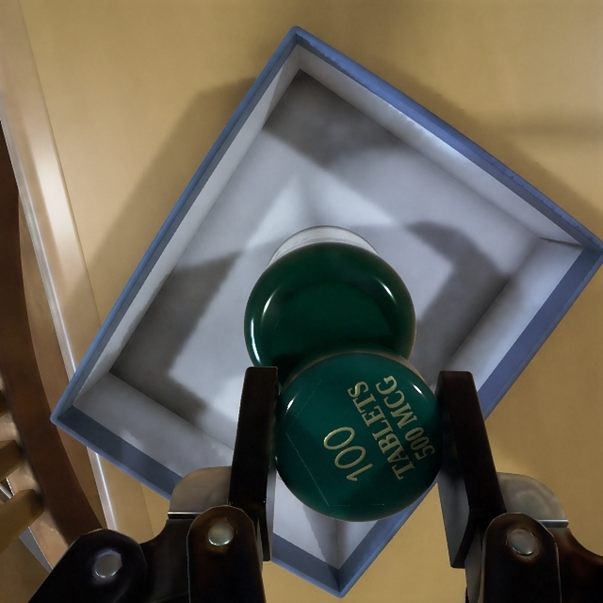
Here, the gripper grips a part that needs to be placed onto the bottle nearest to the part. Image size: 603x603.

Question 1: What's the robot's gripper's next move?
Swing the part's tail end 4 deg farther from the camera, pivoting on its leading end. Move the part 3.1 mm left and 17.0 mm closer to the camera. Then push it straight on.
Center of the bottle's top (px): (332, 352)
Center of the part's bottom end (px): (354, 416)
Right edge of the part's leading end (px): (432, 406)
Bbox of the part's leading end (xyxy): [276, 340, 432, 490]
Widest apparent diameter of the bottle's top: 124 px
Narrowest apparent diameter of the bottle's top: 119 px
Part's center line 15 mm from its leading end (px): (357, 437)
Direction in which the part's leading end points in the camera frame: [0.04, -0.12, 0.99]
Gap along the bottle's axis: 1.3 mm
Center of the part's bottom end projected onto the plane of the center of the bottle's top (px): (353, 414)
